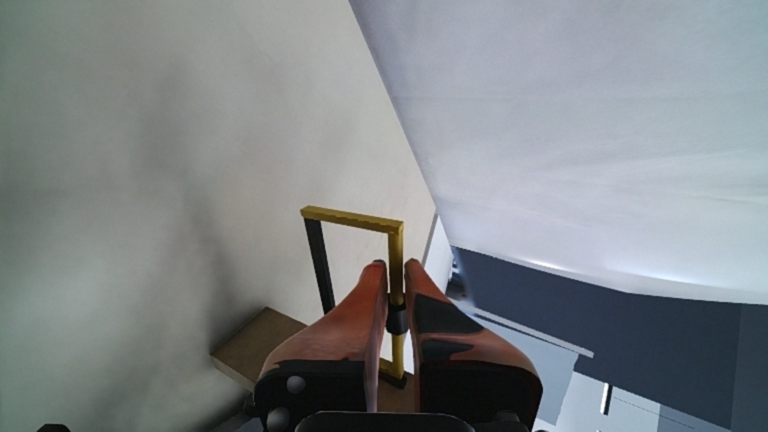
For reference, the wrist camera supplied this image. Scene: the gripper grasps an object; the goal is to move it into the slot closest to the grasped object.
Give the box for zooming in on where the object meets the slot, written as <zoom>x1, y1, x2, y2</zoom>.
<zoom>230, 152, 510, 432</zoom>
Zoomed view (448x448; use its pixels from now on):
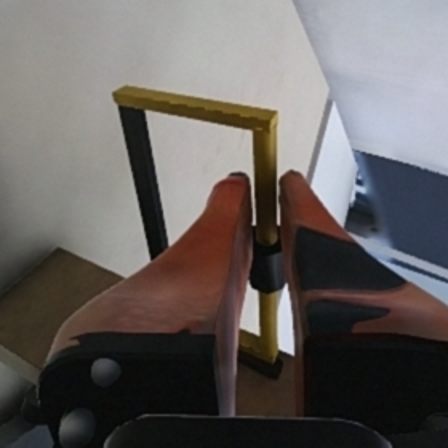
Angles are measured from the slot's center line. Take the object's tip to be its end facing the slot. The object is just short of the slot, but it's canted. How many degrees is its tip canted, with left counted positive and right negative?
-5°
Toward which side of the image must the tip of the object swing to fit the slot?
Left
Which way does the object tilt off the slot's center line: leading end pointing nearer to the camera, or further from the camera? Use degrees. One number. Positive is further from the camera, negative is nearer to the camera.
1
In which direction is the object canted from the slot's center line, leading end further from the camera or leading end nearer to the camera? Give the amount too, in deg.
further, 1 degree
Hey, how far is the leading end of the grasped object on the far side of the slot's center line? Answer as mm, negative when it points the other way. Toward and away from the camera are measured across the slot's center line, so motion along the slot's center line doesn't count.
2.3
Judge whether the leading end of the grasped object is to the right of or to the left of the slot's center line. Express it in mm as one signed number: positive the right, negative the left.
-1.0
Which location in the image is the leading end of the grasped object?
[215, 331]
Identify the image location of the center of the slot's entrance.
[217, 340]
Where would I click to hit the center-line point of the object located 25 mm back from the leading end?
[210, 291]
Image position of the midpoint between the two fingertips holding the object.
[264, 196]
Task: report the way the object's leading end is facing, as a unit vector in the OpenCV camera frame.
[0.04, 0.89, 0.45]
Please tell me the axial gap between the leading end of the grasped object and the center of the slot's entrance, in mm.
2.5 mm
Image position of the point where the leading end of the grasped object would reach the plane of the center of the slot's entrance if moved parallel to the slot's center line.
[215, 334]
